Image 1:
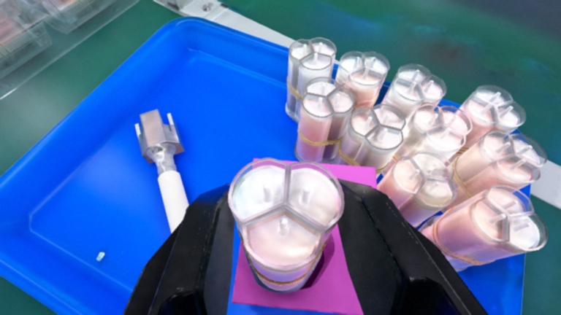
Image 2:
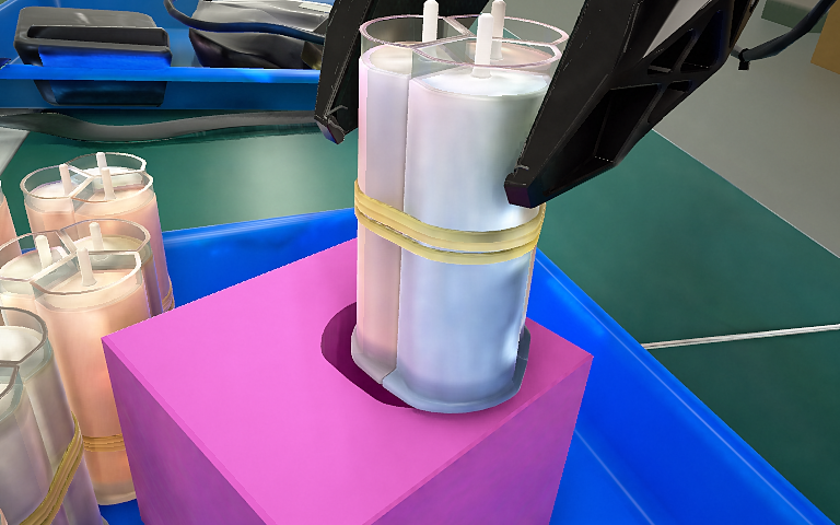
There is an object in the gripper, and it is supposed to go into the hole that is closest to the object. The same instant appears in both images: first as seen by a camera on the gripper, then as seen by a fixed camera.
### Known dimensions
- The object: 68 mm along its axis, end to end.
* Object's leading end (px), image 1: (282, 249)
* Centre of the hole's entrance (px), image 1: (295, 246)
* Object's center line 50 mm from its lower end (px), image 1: (284, 218)
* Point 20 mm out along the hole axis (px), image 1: (297, 237)
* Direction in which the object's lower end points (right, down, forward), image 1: [-0.01, 0.50, 0.87]
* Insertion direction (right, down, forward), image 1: [0.00, 0.48, 0.88]
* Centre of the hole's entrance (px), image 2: (413, 343)
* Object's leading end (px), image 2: (443, 347)
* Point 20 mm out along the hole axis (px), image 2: (420, 263)
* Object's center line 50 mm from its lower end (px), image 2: (462, 118)
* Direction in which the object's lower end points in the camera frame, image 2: [-0.05, 0.85, 0.53]
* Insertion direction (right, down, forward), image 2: [-0.07, 0.85, 0.52]
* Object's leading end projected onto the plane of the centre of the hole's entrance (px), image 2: (442, 353)
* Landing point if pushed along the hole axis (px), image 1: (282, 250)
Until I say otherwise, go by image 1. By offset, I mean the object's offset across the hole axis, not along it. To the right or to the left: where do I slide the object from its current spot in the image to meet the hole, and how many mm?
To the right, 6.5 mm
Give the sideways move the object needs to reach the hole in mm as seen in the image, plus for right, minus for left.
+6.5 mm
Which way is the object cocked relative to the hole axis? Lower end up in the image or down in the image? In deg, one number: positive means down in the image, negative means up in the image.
1
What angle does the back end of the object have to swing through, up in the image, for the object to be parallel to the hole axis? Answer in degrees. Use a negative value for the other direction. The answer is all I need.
-1
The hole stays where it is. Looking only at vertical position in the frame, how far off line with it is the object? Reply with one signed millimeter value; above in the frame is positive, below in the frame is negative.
-1.9 mm
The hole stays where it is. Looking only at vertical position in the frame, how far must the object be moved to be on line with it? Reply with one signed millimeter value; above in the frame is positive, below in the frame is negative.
+1.9 mm
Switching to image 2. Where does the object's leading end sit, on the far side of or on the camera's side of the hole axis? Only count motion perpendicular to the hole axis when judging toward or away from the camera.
Camera's side
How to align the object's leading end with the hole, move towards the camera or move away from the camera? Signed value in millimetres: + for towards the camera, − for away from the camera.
-2.3
